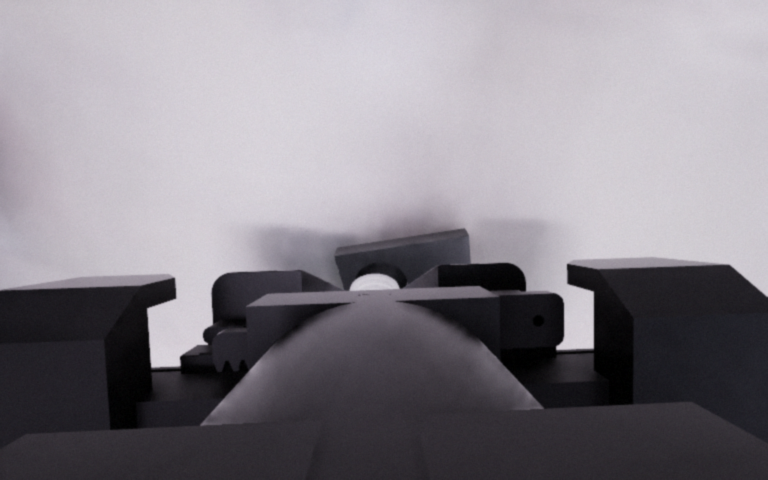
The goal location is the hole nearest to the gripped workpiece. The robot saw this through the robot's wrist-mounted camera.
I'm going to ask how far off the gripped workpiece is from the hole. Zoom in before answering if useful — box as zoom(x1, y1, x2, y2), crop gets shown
zoom(310, 220, 430, 340)
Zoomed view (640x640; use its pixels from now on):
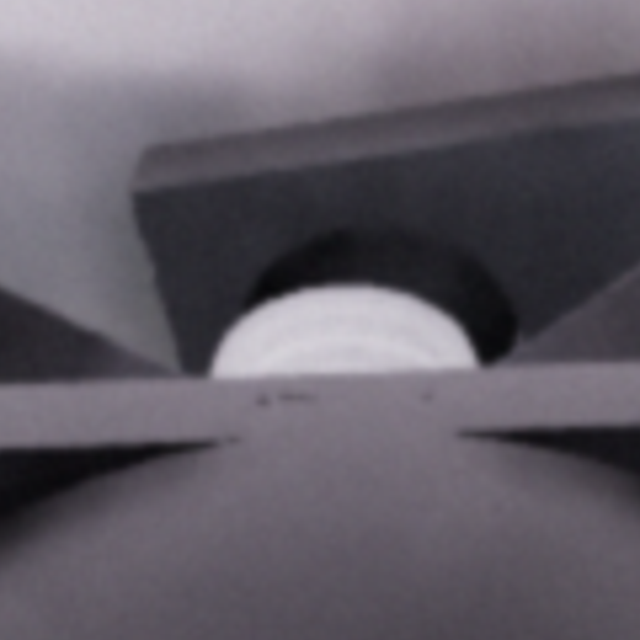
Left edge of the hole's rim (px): [238, 333]
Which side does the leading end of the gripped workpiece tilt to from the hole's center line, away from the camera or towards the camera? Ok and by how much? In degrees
Towards, 14 deg
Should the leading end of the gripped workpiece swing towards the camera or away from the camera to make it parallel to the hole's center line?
Away
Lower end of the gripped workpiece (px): [345, 374]
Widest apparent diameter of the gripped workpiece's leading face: 265 px
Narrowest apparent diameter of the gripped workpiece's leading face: 174 px
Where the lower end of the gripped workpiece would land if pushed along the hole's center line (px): [348, 350]
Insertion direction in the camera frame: [0.05, -0.41, 0.91]
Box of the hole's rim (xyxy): [238, 225, 521, 464]
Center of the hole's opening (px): [379, 349]
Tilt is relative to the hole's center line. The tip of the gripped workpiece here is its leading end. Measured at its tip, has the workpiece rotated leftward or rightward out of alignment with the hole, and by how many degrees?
Leftward, 6°
